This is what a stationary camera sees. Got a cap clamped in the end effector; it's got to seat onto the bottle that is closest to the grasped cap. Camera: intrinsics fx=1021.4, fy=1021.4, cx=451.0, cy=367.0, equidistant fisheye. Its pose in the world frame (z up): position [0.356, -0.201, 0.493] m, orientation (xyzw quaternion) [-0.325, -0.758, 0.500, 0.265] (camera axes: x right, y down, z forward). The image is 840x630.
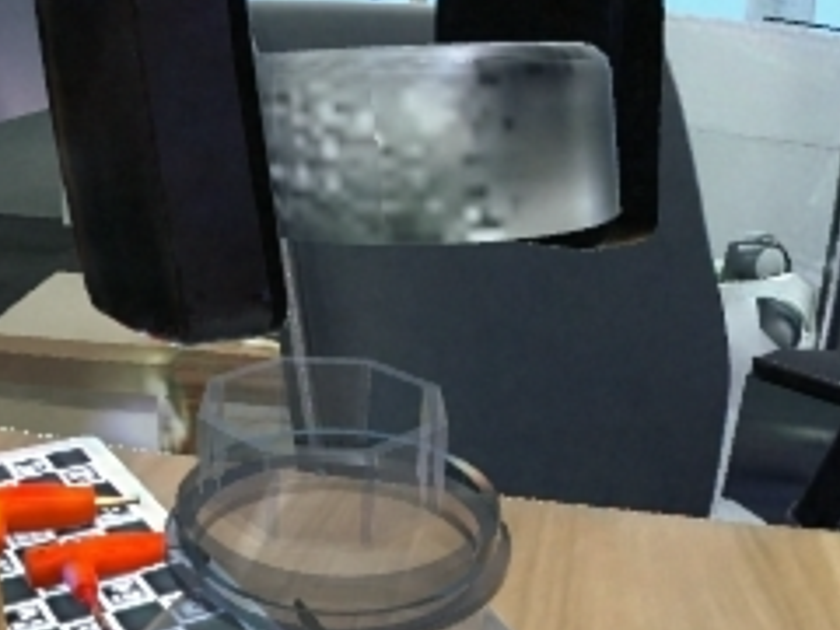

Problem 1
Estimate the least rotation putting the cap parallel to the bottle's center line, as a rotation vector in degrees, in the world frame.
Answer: [-7, -2, 0]
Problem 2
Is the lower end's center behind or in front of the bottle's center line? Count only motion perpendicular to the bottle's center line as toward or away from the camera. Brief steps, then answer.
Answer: Lower end at [430, 208], bottle at [322, 401]
Gap along the axis ≈ 18.1 mm
Pushed straight on, it lands at [413, 443]
Its miss has a component of 37.7 px toward the viewer
Scale that way ≈ 5.25 px/mm
Offset = 37.7 / 5.25 = 7.2 mm
So: in front
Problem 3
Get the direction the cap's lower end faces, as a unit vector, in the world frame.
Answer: [-0.03, 0.12, -0.99]
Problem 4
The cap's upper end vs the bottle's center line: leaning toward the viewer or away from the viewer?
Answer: away
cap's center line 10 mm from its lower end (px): [425, 65]
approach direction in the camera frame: [-0.08, 0.93, 0.36]
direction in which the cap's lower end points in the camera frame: [0.03, 0.95, 0.31]
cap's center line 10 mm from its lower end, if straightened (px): [441, 66]
